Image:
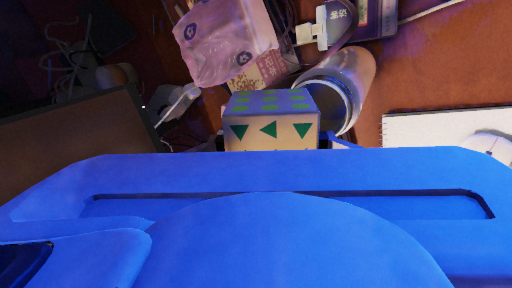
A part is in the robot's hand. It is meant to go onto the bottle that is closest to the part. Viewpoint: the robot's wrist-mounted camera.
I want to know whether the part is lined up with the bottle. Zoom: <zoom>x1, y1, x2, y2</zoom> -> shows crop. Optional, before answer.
<zoom>160, 20, 370, 230</zoom>
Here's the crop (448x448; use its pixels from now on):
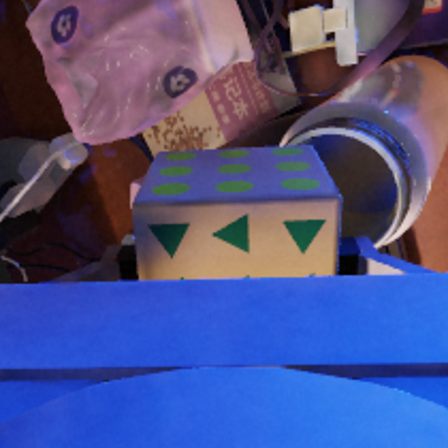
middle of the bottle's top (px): (331, 198)
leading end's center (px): (236, 220)
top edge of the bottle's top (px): (340, 128)
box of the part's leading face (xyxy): [156, 143, 313, 287]
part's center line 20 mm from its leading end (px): (236, 241)
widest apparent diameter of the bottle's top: 140 px
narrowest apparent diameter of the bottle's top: 129 px
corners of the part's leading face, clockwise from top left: (156, 150), (313, 143), (308, 283), (169, 287)
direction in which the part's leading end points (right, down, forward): [0.05, -0.44, 0.90]
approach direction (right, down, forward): [0.46, -0.43, 0.78]
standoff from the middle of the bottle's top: 22.1 mm
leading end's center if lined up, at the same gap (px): (314, 218)
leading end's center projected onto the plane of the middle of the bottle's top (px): (257, 201)

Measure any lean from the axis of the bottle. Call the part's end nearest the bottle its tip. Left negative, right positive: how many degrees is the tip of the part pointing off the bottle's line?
-25°

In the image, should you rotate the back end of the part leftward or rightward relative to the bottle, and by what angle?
Leftward, 25°

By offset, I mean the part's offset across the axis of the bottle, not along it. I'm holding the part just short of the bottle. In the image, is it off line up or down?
down

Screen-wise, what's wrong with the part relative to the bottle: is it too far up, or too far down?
It's too far down on the screen.

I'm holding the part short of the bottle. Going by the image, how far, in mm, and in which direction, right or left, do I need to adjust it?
30.6 mm, right

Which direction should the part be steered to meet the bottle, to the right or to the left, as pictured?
It should be steered to the right.
